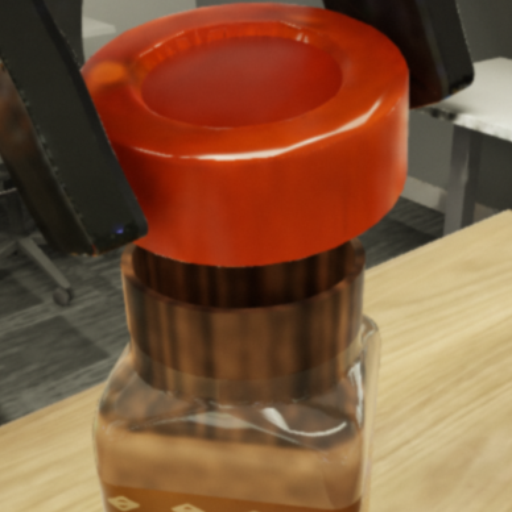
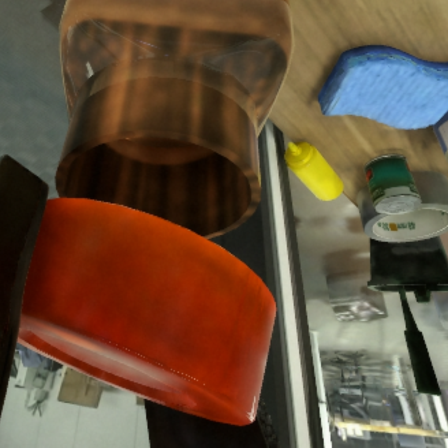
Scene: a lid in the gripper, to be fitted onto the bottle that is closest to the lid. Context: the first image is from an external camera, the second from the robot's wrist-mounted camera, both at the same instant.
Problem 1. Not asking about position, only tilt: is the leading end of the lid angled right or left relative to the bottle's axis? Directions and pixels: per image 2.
right

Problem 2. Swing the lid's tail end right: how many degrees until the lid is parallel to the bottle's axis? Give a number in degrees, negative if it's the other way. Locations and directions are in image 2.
13

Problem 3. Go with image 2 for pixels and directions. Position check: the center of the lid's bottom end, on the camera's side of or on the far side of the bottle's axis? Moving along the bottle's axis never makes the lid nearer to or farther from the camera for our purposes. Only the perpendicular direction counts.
far side

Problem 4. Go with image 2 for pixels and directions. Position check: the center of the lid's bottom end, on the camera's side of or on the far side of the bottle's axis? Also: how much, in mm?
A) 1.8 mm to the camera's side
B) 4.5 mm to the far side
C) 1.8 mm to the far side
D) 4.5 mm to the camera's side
C

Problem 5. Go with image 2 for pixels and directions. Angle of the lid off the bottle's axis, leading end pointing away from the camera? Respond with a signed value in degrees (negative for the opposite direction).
1

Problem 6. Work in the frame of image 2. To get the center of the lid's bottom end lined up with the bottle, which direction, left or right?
right

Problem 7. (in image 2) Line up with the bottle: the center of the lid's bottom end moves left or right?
right
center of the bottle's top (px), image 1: (243, 253)
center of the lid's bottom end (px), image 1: (250, 168)
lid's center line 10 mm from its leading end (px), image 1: (243, 105)
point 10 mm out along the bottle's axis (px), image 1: (240, 192)
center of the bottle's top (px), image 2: (153, 199)
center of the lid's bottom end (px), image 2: (136, 277)
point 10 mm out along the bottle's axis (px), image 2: (148, 249)
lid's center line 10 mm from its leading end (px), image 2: (114, 335)
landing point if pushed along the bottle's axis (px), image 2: (144, 203)
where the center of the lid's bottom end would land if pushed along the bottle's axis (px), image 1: (253, 258)
